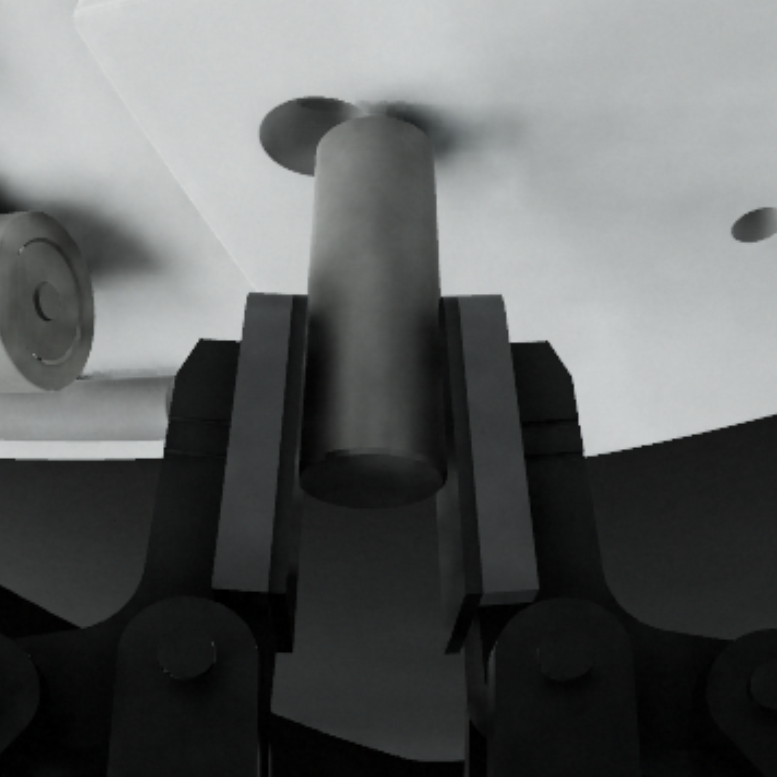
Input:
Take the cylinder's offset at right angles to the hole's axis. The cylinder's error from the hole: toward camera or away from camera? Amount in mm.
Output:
Toward camera, 1.8 mm.

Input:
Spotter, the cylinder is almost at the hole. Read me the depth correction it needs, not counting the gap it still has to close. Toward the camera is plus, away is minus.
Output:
-1.8 mm

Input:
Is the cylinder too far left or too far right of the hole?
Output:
right

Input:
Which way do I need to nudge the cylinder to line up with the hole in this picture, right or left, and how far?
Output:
Left, 7.8 mm
